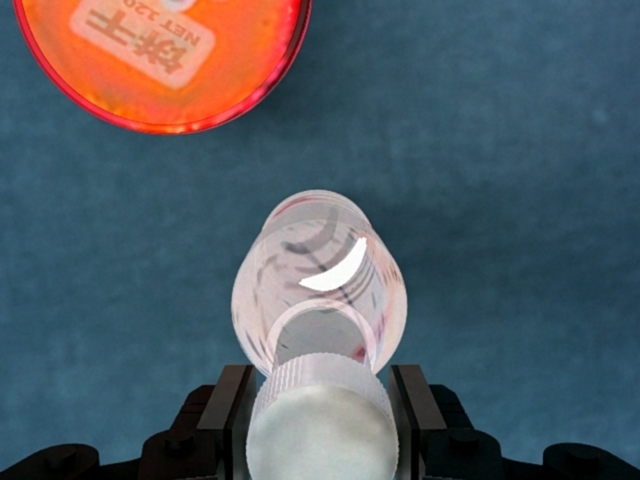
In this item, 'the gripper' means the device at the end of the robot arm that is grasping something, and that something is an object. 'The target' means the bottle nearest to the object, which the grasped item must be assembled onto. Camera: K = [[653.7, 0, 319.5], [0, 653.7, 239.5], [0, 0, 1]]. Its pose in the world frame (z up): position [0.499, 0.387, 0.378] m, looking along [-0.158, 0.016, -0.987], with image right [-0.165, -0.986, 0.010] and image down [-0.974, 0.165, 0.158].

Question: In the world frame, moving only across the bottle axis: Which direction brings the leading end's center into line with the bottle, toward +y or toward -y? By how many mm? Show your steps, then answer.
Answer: Move to the right ≈ 0.2 mm, along [-0.13, -0.99, 0.00]
Move further from the camera ≈ -4.2 mm, along [-0.99, 0.13, 0.00]
y: 0.2 × -0.99 + -4.2 × 0.13 = -0.7 mm
Answer: -y, 0.7 mm

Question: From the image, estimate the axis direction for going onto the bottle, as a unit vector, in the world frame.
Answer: [0.00, 0.00, -1.00]

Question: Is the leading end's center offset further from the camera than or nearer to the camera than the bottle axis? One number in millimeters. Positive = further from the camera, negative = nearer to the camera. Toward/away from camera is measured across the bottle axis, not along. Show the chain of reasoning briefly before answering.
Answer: Leading end at (322, 418), bottle at (321, 353)
Gap along the axis ≈ 34.0 mm
Pushed straight on, it lands at (320, 367)
Its miss has a component of 13.9 px further from the camera
Scale that way ≈ 3.35 px/mm
Offset = 13.9 / 3.35 = 4.1 mm
Answer: 4.1

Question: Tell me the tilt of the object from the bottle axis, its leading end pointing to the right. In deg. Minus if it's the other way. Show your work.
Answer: Leading end at (322, 418)
10 mm back along its center line: (322, 438)
If it were straight, that would be at (323, 437)
The difference has a component of 0.6 px to the left
At about 4.55 px/mm, that's 0.6 / 4.55 = 0.1 mm
Its back end leans asin(0.1 / 10) = 1° that way, so its leading end points to the right
Answer: 1

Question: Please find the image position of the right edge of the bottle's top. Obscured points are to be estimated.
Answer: (377, 351)

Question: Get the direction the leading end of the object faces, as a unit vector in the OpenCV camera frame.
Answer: [0.00, -0.17, 0.99]

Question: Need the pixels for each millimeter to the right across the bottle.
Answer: 3.5
